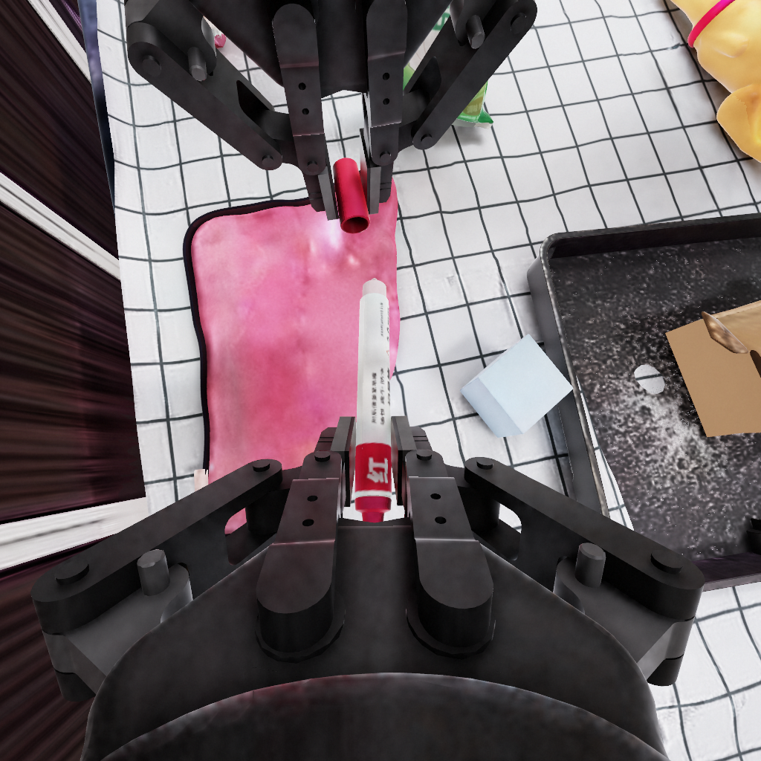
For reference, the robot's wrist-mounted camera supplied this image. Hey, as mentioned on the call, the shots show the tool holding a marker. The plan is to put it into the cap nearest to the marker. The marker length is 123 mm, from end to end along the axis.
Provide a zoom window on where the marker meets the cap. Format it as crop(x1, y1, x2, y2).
crop(290, 200, 460, 370)
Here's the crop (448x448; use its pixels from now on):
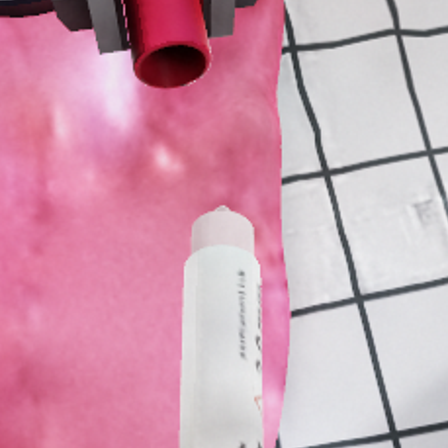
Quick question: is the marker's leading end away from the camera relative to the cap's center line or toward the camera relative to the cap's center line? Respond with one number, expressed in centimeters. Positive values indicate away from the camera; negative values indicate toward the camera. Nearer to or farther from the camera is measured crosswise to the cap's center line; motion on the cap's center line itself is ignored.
0.53
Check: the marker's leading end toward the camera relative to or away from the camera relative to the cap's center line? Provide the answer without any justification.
away
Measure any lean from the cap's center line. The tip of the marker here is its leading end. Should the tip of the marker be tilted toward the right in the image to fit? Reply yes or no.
no
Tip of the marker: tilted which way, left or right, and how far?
8.7° to the right
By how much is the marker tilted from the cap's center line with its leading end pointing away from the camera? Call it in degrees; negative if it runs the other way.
16.5
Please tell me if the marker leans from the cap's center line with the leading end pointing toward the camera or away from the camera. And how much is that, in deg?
16.5° away
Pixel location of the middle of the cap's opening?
[173, 66]
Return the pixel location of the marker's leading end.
[222, 208]
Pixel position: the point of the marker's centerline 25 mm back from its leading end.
[222, 308]
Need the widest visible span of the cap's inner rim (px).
68
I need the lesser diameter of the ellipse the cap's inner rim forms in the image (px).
41
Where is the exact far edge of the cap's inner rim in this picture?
[177, 86]
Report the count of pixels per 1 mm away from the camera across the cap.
2.9
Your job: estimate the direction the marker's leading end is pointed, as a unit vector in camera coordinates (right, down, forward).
[0.00, -0.90, 0.43]
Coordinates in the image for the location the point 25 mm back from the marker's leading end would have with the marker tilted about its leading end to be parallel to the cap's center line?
[244, 323]
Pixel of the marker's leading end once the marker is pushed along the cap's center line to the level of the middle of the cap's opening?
[197, 77]
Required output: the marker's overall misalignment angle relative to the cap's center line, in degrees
18.6
